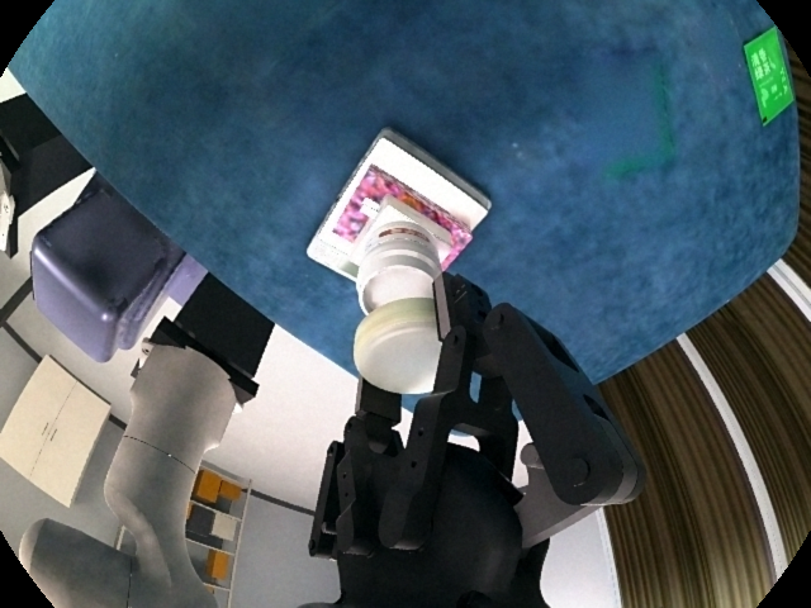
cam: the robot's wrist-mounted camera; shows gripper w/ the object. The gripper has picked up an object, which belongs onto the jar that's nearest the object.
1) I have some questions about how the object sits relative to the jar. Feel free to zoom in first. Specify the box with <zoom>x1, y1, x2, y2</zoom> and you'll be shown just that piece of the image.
<zoom>350, 250, 530, 430</zoom>
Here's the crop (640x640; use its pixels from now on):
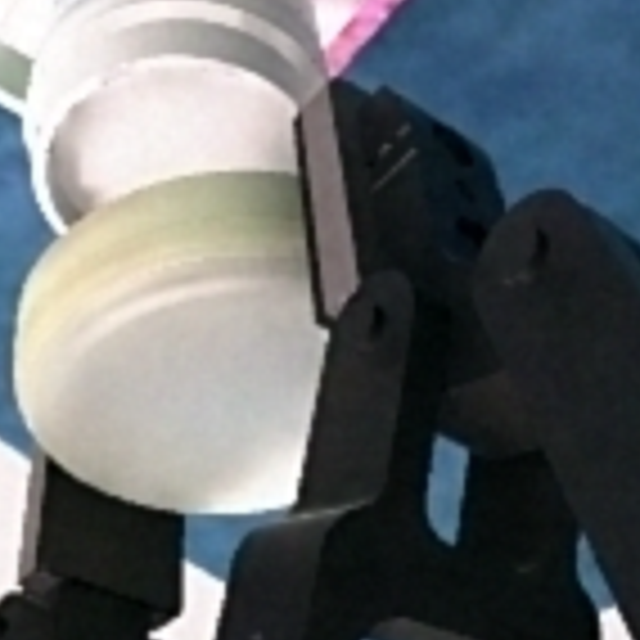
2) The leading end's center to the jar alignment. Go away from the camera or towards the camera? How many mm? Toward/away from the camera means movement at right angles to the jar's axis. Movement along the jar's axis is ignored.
towards, 0.5 mm
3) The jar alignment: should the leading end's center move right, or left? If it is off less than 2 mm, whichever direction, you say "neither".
left
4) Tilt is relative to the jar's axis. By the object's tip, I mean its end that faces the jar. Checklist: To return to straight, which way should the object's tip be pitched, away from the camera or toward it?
The tip should be pitched 2° away from the camera.
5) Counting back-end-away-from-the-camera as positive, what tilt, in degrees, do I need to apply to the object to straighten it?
-2 degrees
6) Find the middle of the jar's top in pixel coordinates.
(178, 179)
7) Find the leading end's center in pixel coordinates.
(229, 326)
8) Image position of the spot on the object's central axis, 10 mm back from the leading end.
(235, 386)
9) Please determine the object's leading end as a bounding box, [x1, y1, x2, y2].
[18, 169, 436, 446]
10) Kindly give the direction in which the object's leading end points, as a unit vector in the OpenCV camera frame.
[-0.06, -0.68, 0.74]
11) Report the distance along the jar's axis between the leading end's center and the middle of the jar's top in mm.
29.6 mm
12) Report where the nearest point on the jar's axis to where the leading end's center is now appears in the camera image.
(175, 323)
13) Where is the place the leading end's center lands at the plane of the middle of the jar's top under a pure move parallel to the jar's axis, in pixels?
(225, 182)
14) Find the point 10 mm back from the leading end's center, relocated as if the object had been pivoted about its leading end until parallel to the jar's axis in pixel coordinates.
(230, 384)
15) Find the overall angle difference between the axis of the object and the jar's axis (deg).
4°
